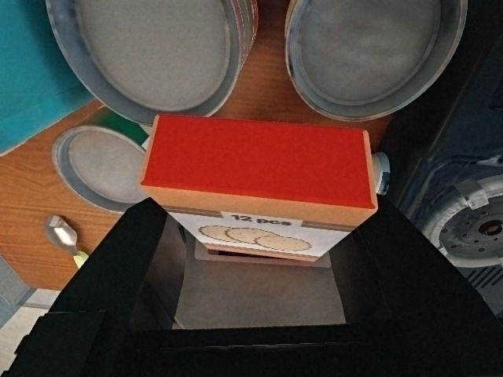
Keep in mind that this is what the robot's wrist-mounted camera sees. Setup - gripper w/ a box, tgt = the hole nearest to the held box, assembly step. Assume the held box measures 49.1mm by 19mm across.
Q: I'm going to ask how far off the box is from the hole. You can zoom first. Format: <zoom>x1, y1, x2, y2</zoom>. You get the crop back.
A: <zoom>180, 100, 370, 290</zoom>
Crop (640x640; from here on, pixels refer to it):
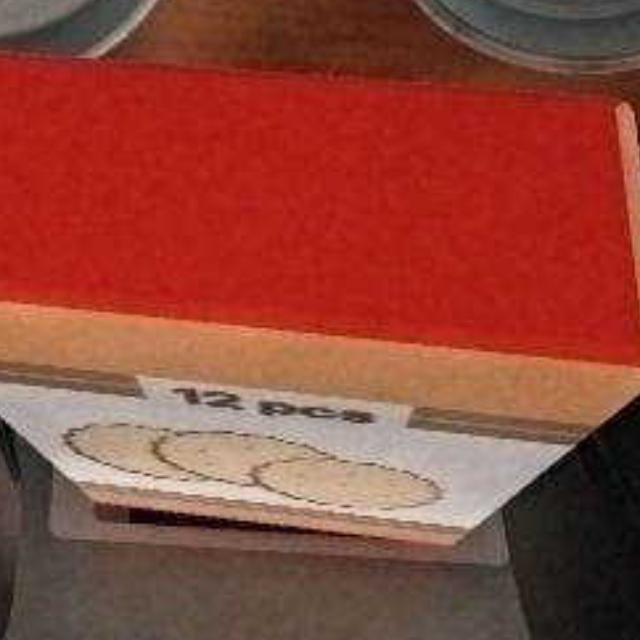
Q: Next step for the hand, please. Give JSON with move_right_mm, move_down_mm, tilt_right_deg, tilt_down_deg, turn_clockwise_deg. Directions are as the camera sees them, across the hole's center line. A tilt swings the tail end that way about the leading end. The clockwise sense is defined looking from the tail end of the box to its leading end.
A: {"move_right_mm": 0.1, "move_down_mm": 0.4, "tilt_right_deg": 0, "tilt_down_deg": 0, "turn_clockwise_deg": -4}
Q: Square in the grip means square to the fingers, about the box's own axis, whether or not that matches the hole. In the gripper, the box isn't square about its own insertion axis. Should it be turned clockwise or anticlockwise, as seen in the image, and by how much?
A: anticlockwise, 9°
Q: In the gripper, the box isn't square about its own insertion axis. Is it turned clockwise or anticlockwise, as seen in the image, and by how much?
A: clockwise, 9°
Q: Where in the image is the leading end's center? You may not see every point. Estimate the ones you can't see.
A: (272, 453)
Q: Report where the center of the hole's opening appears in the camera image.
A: (274, 458)
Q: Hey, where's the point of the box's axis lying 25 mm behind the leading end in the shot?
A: (269, 400)
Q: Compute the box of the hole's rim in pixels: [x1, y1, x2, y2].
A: [84, 380, 461, 543]
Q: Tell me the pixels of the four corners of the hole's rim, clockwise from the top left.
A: (103, 380), (457, 397), (461, 543), (84, 521)
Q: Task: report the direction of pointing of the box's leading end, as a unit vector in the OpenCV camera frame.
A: [0.05, 0.39, 0.92]
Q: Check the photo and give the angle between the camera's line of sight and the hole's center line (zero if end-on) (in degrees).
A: 13 degrees
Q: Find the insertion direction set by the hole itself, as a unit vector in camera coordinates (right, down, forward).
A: [0.05, 0.40, 0.92]
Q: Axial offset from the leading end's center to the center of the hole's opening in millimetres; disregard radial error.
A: Can't tell exactly from nearly end-on: roughly 0 to 9 mm. A look from the side would help.
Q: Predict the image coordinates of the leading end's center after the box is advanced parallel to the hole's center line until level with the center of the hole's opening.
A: (273, 454)
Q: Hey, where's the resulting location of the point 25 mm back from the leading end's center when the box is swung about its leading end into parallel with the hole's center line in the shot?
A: (268, 399)
